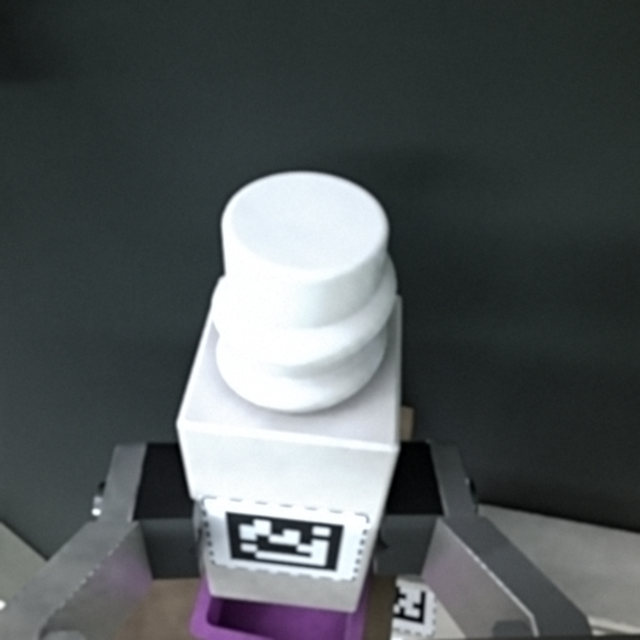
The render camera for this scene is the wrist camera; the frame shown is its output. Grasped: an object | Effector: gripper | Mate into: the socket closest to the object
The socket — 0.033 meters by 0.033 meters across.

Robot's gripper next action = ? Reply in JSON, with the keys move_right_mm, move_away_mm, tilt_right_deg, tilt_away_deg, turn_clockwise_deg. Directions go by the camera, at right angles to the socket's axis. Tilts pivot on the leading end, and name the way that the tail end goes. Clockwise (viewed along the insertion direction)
{"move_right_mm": -0.1, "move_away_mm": -0.2, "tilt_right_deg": 0, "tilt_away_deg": -2, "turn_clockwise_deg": 5}
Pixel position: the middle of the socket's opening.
[289, 567]
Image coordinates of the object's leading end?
[291, 534]
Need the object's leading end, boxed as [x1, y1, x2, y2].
[209, 466, 363, 613]
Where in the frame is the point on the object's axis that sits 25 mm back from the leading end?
[294, 477]
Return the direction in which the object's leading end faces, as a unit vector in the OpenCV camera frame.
[-0.05, 0.68, 0.73]
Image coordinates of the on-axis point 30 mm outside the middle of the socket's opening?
[292, 514]
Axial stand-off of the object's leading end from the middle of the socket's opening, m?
0.0192 m
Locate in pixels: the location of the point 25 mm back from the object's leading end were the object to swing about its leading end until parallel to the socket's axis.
[295, 481]
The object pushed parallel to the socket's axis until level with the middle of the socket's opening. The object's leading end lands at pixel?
[289, 566]
